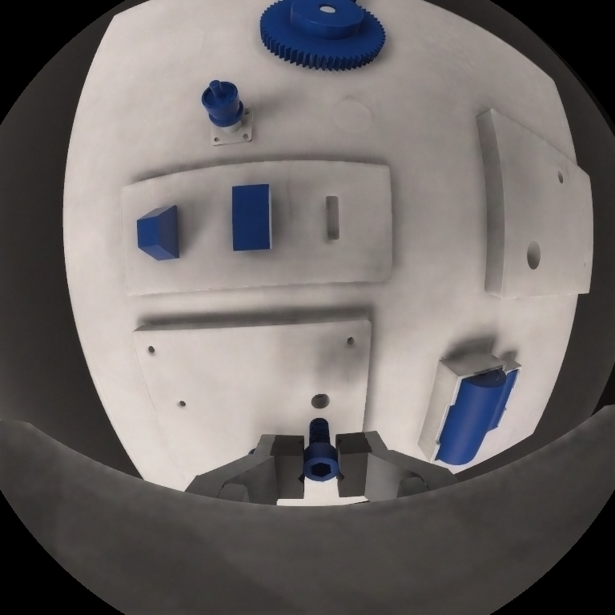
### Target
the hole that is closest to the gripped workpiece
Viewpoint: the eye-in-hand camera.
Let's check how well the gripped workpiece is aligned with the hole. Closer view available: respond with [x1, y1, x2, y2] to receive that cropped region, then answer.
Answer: [240, 380, 370, 510]
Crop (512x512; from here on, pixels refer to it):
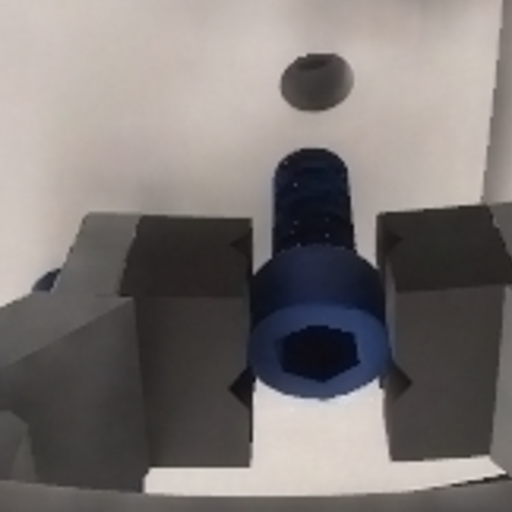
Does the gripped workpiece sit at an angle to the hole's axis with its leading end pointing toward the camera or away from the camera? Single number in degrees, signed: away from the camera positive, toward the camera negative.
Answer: 9
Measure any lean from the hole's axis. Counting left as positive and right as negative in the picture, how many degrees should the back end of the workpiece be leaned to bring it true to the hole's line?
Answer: -5°
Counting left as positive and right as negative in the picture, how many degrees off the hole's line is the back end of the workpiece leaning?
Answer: 5°
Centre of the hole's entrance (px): (317, 83)
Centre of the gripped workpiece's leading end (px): (310, 175)
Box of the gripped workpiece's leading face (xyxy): [273, 144, 347, 204]
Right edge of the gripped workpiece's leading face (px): (347, 168)
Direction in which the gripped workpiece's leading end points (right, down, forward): [0.02, -0.12, 0.99]
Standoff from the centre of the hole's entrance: 15.4 mm
